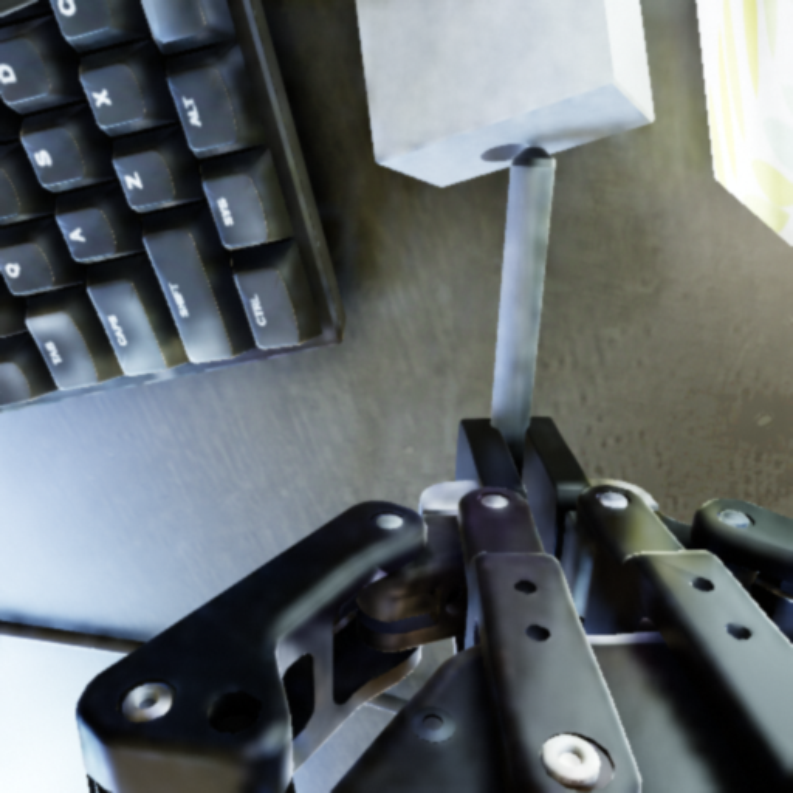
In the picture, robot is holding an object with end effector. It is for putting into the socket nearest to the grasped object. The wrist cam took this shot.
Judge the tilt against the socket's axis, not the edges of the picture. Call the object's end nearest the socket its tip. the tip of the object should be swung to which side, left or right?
left

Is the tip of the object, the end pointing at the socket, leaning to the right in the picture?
Yes

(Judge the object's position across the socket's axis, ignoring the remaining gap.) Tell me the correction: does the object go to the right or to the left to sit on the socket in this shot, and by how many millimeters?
To the left, 5.7 millimeters

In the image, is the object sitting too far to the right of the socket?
Yes

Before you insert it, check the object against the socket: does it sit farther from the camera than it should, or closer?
Closer

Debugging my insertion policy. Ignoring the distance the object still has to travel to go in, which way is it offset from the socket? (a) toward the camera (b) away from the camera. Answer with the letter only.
a

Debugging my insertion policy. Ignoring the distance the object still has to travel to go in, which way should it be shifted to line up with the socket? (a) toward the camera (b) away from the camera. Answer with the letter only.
b

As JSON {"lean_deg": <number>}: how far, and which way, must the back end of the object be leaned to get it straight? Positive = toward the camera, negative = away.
{"lean_deg": 19}
